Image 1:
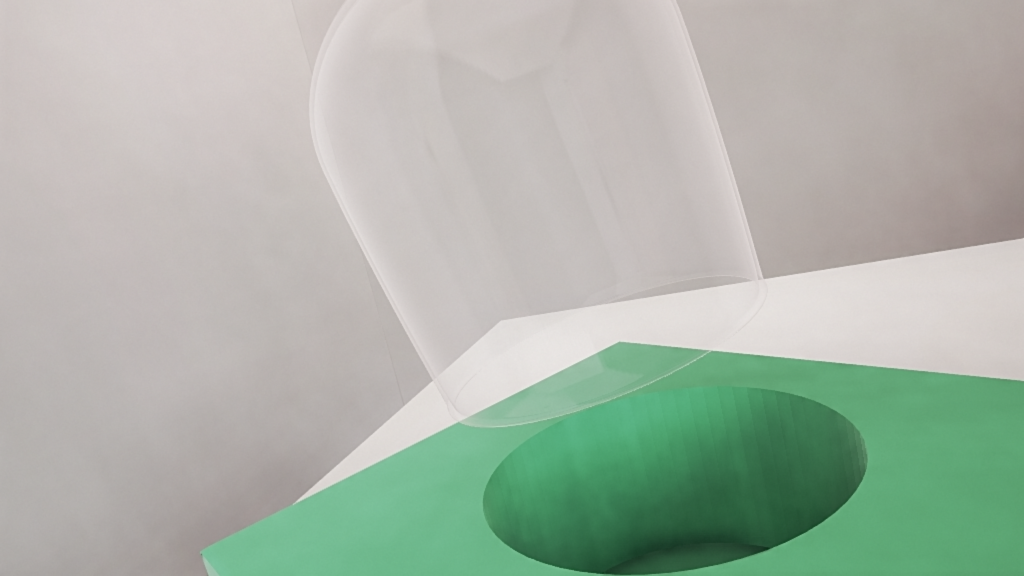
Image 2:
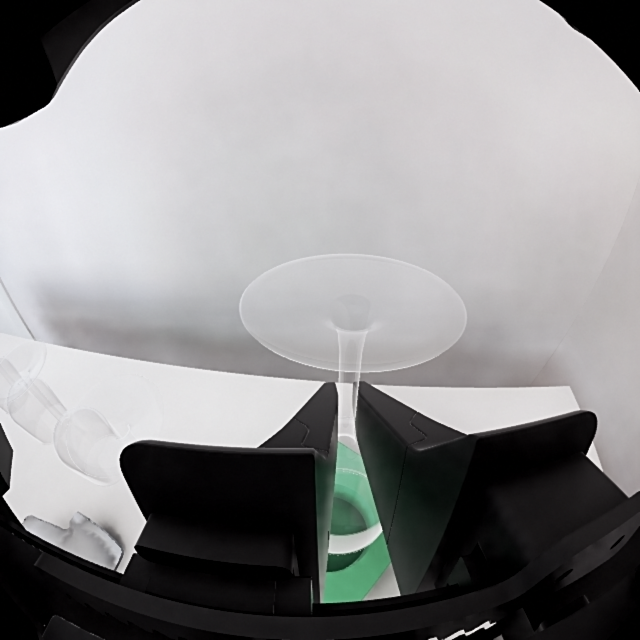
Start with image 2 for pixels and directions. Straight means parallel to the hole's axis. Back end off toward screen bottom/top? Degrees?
Toward screen top, 9.5°

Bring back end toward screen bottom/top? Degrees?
Toward screen bottom, 9.5°

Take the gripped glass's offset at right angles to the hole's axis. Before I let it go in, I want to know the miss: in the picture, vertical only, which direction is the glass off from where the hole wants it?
Up

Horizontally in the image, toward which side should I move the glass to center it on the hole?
The left.

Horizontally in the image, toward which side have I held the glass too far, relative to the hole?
The right.

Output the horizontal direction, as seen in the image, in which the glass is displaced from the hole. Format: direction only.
right
